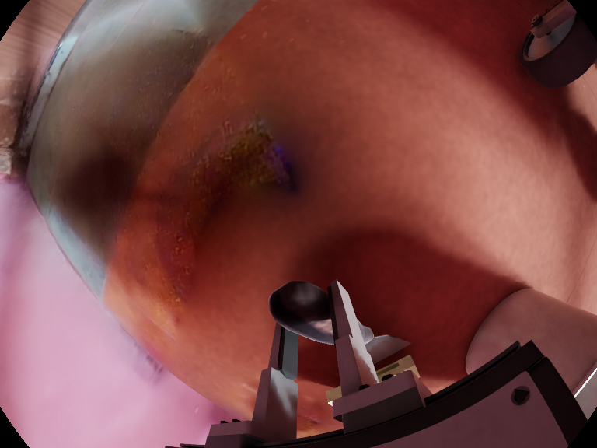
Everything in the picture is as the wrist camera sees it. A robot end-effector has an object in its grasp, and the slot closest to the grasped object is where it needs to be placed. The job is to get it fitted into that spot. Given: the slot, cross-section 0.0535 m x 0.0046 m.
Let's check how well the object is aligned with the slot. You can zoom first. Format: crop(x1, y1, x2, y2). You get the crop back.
crop(290, 180, 530, 420)
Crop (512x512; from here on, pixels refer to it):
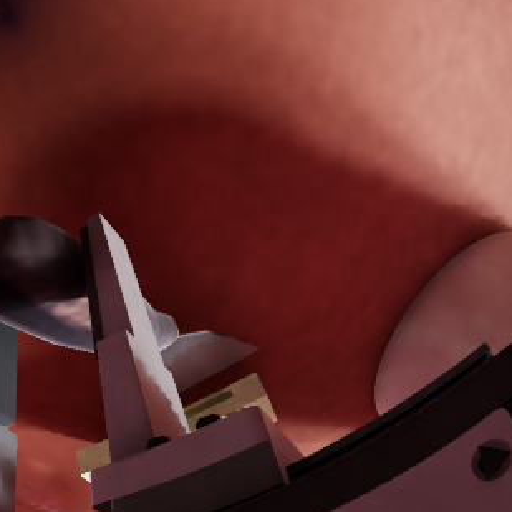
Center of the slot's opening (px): (188,414)
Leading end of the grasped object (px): (217,371)
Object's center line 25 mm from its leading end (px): (203,365)
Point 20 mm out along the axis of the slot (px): (177,400)
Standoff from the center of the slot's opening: 14 mm
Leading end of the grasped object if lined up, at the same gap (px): (180,404)
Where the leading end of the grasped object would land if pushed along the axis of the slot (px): (223,382)
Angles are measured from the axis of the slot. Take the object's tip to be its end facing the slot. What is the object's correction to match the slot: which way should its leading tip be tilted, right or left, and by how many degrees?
Left, 8 degrees
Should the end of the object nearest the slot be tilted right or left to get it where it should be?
left
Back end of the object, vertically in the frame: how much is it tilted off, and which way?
17°, down
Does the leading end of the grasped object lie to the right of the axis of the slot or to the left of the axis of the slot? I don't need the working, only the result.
Right
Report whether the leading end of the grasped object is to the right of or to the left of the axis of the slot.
Right
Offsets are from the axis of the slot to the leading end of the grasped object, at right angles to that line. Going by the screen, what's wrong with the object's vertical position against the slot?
It's high
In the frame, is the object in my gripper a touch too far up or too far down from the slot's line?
up
